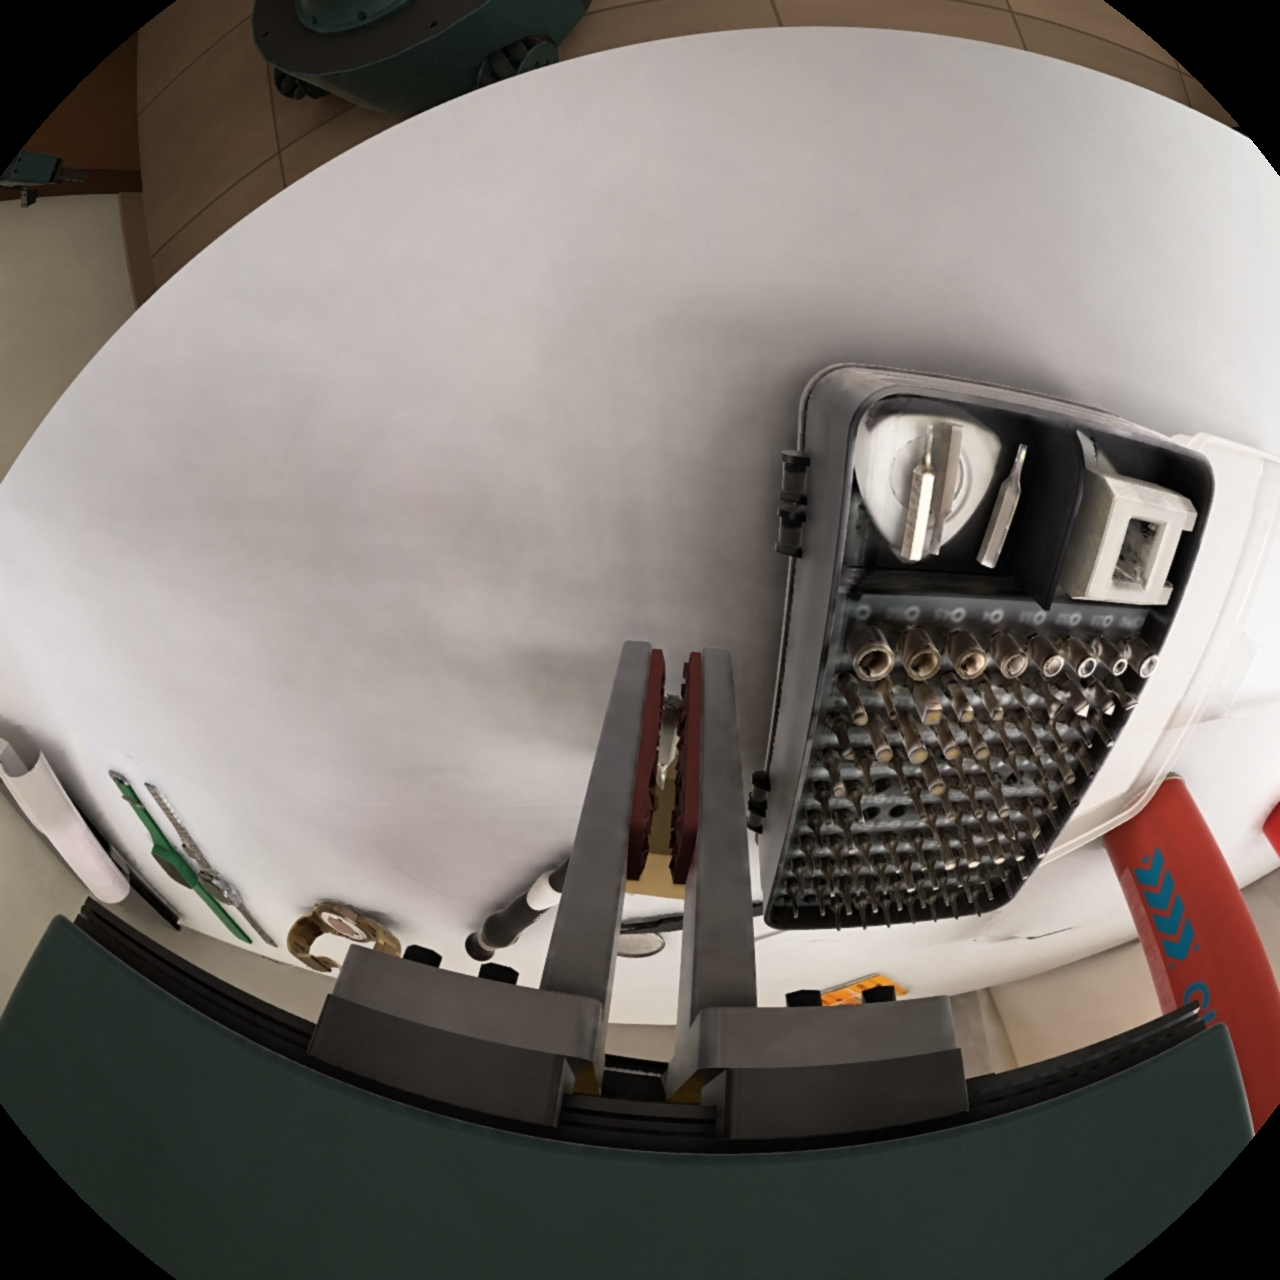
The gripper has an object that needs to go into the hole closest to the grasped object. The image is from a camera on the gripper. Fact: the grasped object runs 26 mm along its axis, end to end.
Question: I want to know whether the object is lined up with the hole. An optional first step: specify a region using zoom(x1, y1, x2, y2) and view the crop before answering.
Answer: zoom(550, 660, 730, 840)
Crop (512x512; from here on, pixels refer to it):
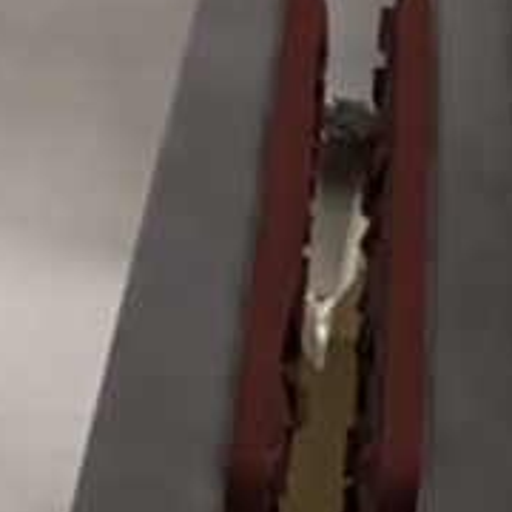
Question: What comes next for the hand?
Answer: Swing the object's back end 6° left and 12° to the near side, pivoting on its leading end. Shift the object 3 mm left and 2 mm to the near side. Then push it straight in.
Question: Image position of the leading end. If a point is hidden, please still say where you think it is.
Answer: [311, 355]
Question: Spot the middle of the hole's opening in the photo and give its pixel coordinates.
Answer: [282, 406]
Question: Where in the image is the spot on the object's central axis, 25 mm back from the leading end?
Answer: [345, 125]
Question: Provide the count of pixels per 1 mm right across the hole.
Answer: 12.2
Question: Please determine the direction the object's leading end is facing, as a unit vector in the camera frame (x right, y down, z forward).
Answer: [-0.07, 0.81, 0.58]
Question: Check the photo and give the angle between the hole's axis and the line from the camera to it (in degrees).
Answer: 25°
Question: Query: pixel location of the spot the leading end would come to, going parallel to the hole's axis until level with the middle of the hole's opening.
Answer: [312, 384]
